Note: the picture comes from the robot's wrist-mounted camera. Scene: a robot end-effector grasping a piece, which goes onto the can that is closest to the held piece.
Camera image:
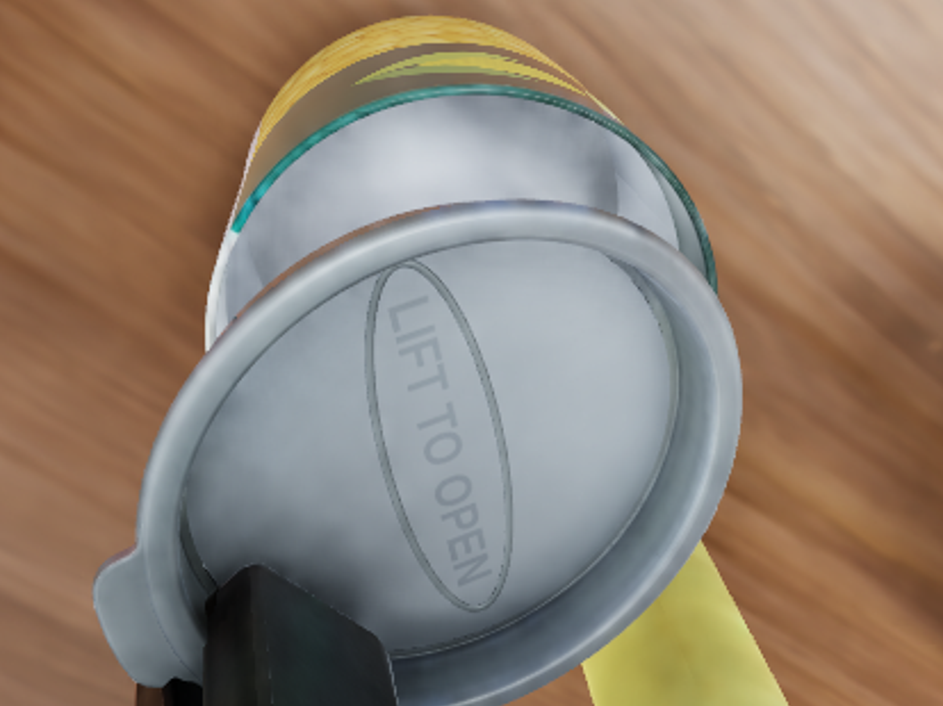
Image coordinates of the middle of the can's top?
(468, 336)
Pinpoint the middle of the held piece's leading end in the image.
(443, 445)
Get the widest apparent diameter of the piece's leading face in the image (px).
548 px
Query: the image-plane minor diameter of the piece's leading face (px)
424 px
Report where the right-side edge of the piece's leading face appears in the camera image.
(682, 355)
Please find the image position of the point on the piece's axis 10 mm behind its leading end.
(472, 501)
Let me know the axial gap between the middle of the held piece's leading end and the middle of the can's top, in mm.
16.4 mm
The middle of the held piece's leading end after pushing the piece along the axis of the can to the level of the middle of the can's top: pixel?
(430, 375)
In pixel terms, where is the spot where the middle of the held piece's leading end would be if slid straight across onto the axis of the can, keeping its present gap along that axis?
(486, 400)
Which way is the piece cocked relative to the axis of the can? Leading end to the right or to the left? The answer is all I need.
Left
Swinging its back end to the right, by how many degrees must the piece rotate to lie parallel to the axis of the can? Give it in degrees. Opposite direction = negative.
-11
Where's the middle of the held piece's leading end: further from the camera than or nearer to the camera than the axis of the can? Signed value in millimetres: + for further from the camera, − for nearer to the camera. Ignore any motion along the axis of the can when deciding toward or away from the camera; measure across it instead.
4.2
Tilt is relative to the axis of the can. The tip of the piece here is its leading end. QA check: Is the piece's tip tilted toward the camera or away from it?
The tip is tilted 8° toward the camera.
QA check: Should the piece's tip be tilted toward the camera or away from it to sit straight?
The tip should be tilted 8° away from the camera.
